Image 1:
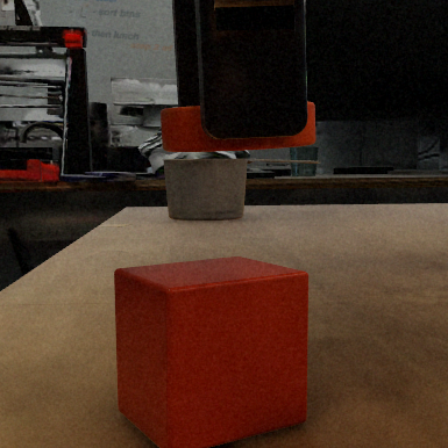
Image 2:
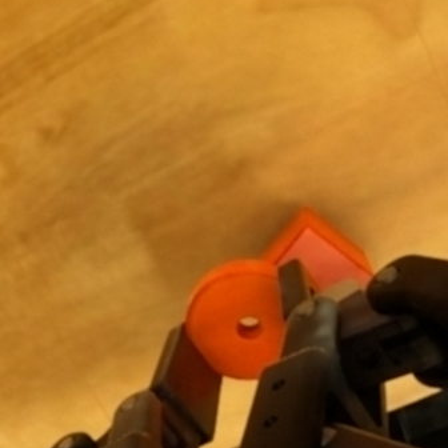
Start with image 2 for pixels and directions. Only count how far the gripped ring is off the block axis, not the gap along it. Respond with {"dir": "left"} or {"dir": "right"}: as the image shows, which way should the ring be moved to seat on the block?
{"dir": "right"}
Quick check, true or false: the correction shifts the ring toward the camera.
True
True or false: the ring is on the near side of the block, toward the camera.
False
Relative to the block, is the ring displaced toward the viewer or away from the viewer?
Away from the viewer
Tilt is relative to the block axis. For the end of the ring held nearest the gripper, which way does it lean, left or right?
right
